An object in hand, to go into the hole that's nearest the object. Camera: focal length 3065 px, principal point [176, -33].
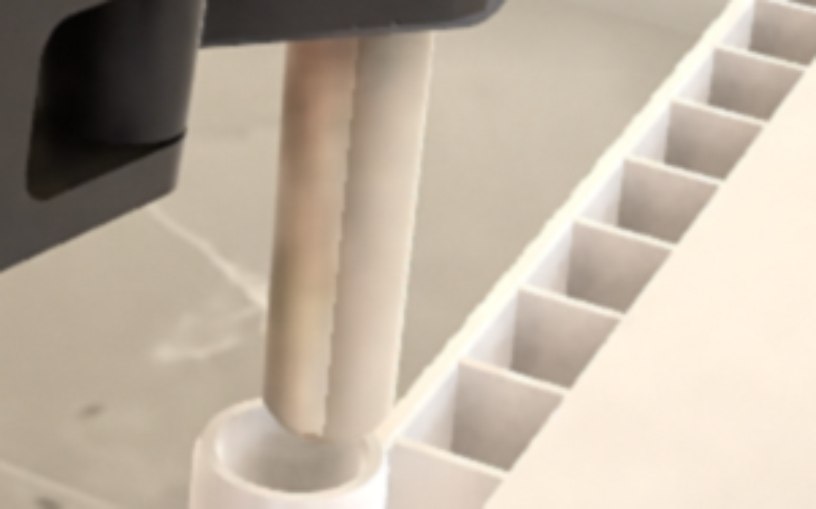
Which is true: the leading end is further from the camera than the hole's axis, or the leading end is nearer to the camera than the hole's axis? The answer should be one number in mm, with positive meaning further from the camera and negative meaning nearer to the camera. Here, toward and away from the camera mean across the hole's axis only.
+1.3
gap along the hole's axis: 3.1 mm

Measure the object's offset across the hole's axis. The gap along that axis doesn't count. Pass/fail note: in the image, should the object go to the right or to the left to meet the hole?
To the left

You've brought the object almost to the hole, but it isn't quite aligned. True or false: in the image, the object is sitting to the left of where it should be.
False
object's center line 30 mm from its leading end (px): [347, 163]

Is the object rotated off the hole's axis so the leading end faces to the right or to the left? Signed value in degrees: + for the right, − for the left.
-0.1
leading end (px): [323, 417]
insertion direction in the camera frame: [-0.06, 0.90, 0.43]

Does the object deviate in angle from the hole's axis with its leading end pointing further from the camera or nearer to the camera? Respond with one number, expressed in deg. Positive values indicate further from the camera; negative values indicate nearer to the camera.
-0.5

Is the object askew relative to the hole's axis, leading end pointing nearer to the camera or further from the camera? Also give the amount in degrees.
nearer, 0.5°
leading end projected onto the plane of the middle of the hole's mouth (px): [321, 442]
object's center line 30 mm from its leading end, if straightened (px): [346, 164]
